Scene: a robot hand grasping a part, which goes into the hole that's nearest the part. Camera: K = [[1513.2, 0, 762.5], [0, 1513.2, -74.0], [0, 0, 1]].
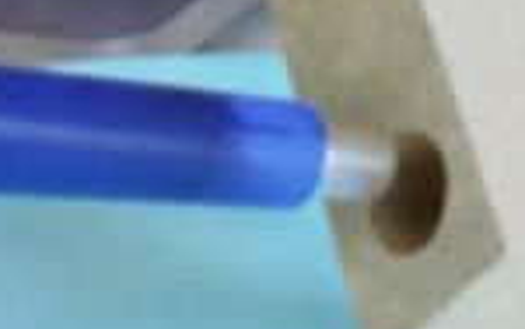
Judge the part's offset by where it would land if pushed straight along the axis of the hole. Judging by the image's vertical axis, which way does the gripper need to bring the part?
Down

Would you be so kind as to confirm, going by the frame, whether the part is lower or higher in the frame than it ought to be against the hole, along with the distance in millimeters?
Higher, 2.5 mm

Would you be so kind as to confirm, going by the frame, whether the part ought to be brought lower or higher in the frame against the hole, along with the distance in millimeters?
Lower, 2.5 mm

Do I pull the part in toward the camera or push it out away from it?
Pull it in toward the camera, 1.8 mm.

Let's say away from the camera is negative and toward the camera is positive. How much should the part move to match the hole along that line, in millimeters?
+1.8 mm

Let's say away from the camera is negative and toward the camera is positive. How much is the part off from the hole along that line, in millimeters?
-1.8 mm
